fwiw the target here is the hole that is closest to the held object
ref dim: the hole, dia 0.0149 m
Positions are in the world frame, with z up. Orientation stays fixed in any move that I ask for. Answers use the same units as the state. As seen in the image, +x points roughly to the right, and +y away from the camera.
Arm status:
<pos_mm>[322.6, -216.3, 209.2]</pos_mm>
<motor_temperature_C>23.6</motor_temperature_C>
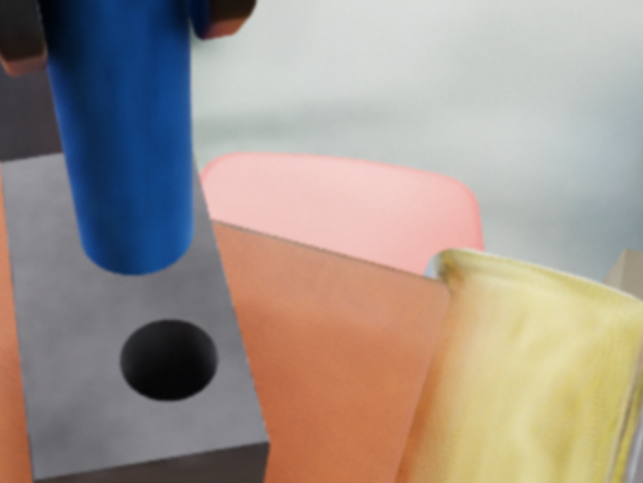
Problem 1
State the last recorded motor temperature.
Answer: 23.6 C
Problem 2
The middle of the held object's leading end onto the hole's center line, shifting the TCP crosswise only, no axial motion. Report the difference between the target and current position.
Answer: [3.0, -1.5, 0.0]
